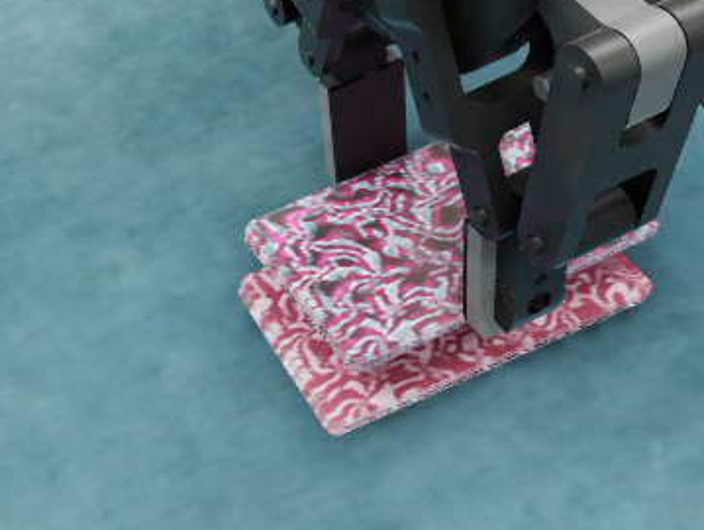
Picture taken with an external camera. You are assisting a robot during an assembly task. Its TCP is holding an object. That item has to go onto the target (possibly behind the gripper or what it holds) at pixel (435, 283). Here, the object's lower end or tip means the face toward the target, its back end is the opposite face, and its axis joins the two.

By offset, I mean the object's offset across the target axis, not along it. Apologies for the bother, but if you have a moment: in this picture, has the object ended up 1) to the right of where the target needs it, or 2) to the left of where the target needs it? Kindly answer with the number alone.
1
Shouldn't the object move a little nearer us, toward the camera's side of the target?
Yes
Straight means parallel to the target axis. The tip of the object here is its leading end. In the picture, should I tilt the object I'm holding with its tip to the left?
No
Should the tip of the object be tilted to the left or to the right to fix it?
The tip should be tilted to the right.
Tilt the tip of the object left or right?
Right
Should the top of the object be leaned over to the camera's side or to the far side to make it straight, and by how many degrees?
To the camera's side, 2 degrees.
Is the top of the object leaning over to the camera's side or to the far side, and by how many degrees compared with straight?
To the far side, 2 degrees.
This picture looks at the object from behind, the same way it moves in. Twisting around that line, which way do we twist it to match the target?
Clockwise.
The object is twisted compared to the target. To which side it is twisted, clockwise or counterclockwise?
Counterclockwise
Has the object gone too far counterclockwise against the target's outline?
Yes
